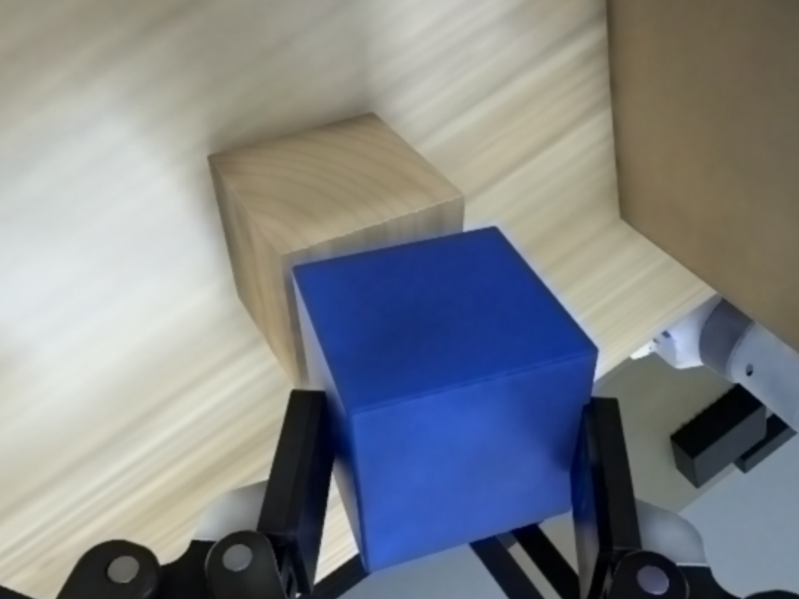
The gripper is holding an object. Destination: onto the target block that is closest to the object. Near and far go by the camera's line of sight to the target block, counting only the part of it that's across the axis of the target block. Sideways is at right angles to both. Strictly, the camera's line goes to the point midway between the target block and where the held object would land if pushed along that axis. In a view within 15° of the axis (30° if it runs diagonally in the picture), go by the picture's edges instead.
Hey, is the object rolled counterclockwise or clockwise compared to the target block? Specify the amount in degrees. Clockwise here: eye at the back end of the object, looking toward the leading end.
0.6° clockwise
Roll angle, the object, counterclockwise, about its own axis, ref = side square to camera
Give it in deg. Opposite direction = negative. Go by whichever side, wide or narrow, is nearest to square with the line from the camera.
-19.4
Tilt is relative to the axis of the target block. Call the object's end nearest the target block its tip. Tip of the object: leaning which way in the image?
Right
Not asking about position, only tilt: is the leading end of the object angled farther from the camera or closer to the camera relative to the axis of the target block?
Farther
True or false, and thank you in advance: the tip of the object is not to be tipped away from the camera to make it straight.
True
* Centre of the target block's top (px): x=381, y=303
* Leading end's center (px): x=401, y=328
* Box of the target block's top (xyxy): [277, 193, 467, 403]
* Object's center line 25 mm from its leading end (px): x=433, y=390
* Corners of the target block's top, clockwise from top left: x=277, y=255, x=467, y=193, x=458, y=339, x=302, y=403
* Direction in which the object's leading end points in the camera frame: [-0.33, -0.61, 0.72]
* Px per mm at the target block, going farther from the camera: 2.5
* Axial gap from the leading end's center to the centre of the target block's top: 10.9 mm
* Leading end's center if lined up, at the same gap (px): x=400, y=327
